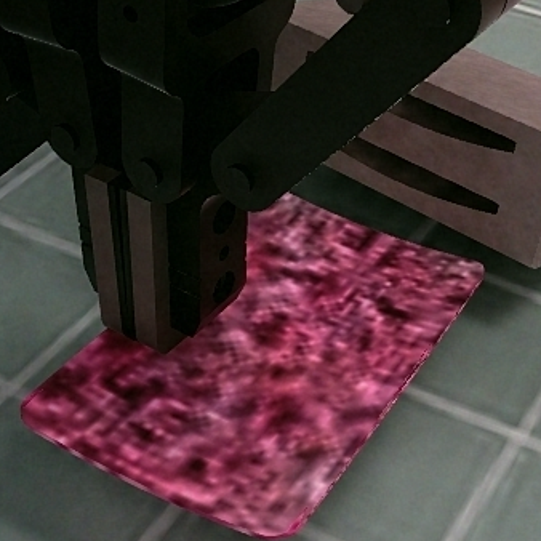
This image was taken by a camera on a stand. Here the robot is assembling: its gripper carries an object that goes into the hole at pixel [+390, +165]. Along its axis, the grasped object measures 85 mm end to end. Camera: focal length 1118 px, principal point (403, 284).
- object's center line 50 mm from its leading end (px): (255, 358)
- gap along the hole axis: 6 mm
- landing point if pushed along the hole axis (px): (391, 222)
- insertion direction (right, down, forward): [0.58, -0.26, 0.77]
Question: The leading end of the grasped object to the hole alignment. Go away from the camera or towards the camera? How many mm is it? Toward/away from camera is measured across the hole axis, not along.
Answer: towards, 5 mm
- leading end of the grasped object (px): (375, 228)
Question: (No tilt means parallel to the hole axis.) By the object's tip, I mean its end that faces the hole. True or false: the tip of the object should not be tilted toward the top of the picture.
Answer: True
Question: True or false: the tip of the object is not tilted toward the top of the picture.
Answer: False
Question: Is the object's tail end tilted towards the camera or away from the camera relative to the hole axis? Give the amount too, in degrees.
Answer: towards, 1 degree
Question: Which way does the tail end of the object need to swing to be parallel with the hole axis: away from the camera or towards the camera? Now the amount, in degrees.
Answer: away, 1 degree
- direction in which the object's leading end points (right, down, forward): [0.44, -0.53, 0.73]
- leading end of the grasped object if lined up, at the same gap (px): (374, 170)
